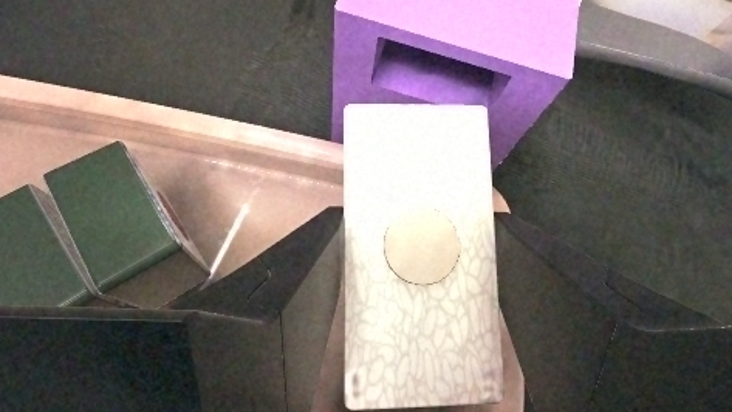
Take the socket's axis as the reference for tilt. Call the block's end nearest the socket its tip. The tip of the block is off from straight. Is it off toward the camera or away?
toward

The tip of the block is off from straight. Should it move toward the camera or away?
away

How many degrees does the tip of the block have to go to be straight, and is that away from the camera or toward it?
14.4°, away from the camera

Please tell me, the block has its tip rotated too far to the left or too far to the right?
Too far to the left.

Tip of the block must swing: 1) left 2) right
2

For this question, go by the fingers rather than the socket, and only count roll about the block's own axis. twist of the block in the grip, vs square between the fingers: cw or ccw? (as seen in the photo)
cw

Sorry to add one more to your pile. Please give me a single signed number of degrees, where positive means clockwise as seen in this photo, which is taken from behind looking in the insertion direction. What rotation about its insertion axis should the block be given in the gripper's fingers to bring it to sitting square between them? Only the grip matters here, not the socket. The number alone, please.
-3.3

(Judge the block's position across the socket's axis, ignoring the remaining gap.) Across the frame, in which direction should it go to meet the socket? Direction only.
right
